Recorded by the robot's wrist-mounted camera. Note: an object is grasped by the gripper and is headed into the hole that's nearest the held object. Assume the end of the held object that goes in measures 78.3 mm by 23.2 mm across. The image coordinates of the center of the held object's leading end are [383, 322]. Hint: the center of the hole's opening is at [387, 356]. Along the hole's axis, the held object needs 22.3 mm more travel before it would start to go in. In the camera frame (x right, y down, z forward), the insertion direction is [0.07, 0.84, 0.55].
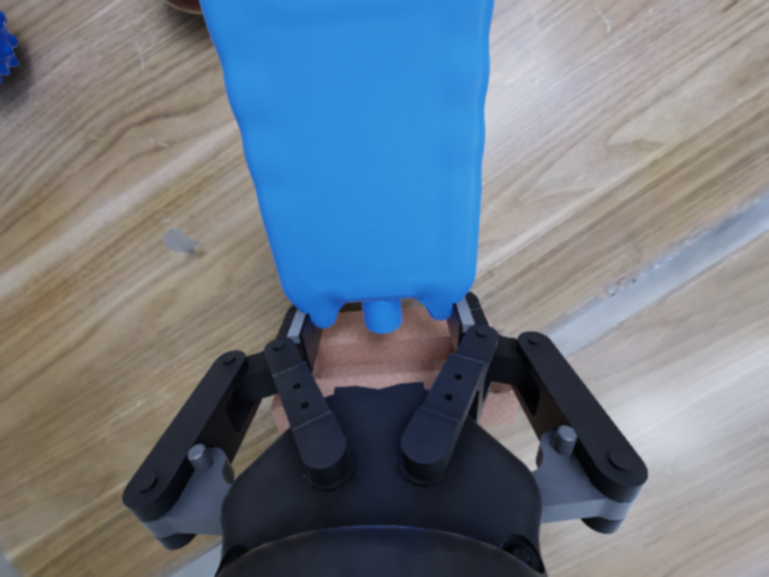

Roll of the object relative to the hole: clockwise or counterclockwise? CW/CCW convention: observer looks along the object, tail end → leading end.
Clockwise
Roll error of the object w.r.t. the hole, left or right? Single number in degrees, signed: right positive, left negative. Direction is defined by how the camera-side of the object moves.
-2
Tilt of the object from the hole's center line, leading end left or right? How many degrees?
Right, 1 degree
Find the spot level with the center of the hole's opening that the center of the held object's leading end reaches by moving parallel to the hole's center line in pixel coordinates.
[386, 354]
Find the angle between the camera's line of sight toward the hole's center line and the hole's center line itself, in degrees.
46 degrees
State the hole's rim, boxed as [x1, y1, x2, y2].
[309, 335, 466, 379]
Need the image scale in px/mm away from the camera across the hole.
1.3
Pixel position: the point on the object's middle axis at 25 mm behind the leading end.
[379, 280]
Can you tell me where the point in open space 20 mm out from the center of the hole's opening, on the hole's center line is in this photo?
[384, 328]
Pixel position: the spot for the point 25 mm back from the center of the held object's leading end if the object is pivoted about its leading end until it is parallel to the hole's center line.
[379, 281]
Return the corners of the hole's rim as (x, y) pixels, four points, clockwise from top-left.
[316, 345], [455, 335], [466, 368], [309, 379]
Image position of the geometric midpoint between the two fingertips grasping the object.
[382, 303]
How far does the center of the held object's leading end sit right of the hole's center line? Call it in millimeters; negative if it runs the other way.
-0.3
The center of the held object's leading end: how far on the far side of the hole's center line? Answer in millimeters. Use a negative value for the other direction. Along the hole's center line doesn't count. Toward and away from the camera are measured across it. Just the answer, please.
1.8
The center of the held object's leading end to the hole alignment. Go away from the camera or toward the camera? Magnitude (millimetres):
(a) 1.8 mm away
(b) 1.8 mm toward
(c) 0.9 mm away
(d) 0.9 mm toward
b
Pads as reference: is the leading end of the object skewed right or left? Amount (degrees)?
0 degrees
